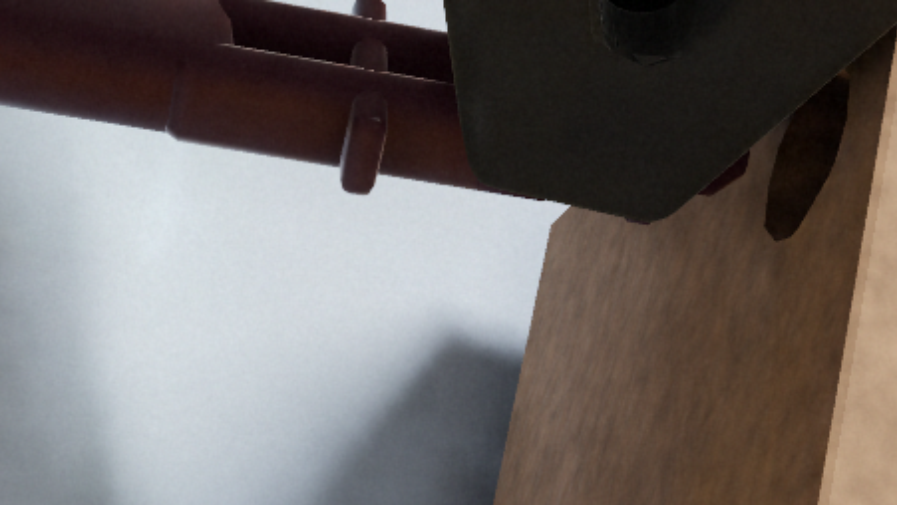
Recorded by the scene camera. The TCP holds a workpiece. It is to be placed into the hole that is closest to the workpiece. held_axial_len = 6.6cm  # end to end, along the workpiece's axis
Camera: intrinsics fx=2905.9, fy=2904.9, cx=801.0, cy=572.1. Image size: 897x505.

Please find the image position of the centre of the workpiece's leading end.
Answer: (745, 159)
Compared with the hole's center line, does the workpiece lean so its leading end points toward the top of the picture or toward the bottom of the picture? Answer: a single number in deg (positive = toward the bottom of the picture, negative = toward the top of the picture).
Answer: -9.4
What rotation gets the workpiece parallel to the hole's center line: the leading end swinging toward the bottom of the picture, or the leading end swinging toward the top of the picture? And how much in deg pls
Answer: 9.4 degrees down
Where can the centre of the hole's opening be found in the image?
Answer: (806, 152)
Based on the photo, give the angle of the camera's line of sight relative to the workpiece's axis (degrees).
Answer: 77.0
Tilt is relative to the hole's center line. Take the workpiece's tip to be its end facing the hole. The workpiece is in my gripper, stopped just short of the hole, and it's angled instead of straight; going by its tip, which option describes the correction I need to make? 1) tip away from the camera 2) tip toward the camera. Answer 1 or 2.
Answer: 1
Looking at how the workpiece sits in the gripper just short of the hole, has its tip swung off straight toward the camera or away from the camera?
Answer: Its tip has swung 3.9° toward the camera.
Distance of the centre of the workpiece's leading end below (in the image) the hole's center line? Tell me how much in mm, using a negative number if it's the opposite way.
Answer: 1.8
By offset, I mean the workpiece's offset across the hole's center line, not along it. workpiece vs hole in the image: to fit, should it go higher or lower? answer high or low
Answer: high
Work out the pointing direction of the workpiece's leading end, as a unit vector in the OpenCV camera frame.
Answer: [0.96, 0.13, 0.26]
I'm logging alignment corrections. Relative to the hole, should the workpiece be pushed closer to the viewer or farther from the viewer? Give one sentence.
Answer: It should be pushed closer to the viewer.
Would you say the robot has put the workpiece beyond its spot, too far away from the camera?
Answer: Yes
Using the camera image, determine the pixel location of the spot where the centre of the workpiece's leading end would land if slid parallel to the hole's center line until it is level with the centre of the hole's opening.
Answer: (777, 170)
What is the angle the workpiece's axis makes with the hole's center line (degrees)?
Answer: 10.2
